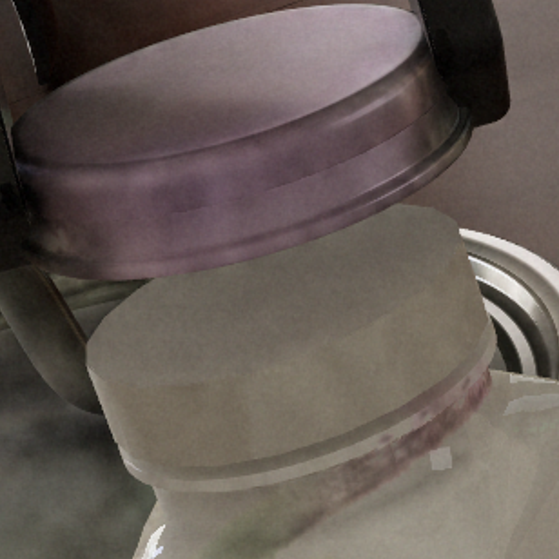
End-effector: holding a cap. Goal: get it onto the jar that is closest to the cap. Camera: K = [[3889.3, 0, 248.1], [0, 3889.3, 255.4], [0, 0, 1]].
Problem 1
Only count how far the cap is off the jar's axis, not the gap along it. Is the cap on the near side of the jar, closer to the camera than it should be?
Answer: Yes
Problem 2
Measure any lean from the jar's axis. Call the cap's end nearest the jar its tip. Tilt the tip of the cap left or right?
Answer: Right
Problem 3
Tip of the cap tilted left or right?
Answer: Left
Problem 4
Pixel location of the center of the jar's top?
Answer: (271, 291)
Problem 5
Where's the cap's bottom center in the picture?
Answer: (247, 187)
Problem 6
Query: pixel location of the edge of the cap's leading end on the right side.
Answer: (471, 118)
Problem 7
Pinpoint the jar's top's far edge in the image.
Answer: (250, 231)
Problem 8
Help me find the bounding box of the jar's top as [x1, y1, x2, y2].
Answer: [86, 203, 461, 386]
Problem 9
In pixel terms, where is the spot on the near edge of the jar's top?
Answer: (295, 358)
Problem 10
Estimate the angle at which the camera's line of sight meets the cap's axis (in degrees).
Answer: 72
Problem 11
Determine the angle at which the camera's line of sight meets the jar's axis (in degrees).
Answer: 70
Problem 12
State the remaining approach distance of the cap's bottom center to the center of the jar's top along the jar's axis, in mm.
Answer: 12.3 mm
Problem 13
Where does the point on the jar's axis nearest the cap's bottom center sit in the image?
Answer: (231, 178)
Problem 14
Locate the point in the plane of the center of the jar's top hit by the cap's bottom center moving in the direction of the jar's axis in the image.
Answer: (288, 301)
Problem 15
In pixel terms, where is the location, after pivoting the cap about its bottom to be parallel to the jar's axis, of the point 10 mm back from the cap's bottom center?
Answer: (213, 92)
